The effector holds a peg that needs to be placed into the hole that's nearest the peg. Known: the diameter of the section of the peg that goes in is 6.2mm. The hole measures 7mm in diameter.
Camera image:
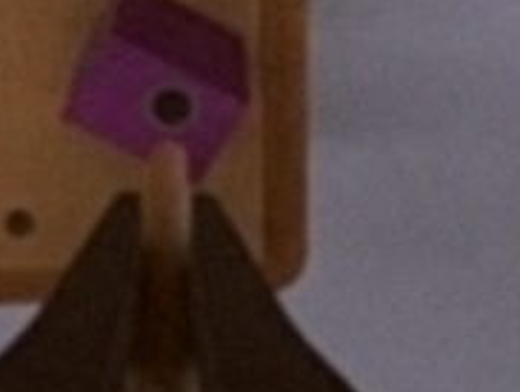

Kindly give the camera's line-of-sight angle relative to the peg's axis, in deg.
38

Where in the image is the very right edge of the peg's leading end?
(185, 157)

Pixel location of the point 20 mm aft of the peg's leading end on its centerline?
(165, 261)

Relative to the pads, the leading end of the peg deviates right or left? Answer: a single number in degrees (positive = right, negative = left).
0

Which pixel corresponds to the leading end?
(168, 156)

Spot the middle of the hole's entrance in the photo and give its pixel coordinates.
(171, 107)

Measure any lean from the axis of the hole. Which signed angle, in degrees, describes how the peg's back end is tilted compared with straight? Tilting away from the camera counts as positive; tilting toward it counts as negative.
+5°

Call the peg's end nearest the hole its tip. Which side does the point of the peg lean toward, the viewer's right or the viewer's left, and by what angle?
The viewer's left, 2°

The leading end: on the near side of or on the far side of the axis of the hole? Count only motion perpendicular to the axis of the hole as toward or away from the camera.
near side

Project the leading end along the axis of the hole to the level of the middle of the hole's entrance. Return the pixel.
(172, 96)

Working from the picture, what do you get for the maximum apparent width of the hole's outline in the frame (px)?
42

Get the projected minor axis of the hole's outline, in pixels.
38

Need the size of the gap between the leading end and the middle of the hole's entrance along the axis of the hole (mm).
17.1
